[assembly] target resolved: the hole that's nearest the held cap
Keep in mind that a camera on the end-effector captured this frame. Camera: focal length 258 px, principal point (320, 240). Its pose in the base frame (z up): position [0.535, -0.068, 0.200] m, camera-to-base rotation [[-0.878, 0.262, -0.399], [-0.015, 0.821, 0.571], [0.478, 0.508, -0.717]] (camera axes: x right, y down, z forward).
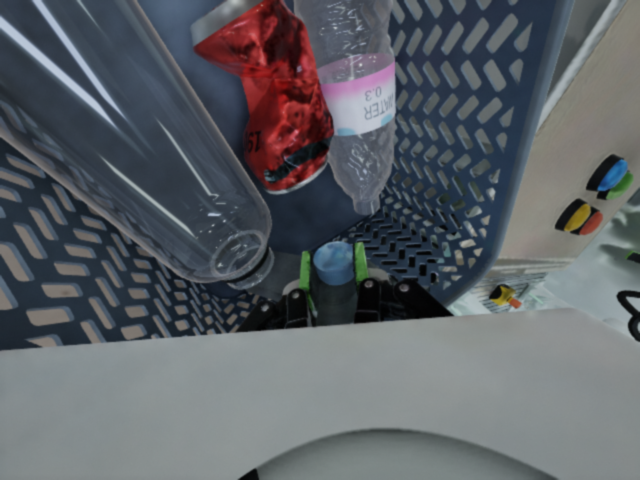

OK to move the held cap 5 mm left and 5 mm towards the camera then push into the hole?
Yes. It's already straight, so go ahead.
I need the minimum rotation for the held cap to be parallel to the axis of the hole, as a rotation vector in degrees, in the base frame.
[-1, 0, 0]
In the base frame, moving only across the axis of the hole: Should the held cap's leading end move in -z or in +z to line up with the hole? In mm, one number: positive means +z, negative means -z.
3
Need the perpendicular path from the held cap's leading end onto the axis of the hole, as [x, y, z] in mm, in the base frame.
[5.8, 1.6, 3.3]
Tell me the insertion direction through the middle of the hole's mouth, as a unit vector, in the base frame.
[-0.27, 0.96, 0.00]
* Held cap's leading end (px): (338, 270)
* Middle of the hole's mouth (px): (335, 284)
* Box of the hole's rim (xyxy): [313, 266, 358, 304]
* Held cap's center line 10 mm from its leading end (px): (335, 261)
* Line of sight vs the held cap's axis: 43°
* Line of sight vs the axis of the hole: 39°
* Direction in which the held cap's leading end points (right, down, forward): [0.23, 0.73, 0.64]
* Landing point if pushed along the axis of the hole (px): (339, 277)
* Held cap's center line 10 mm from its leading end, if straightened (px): (335, 261)
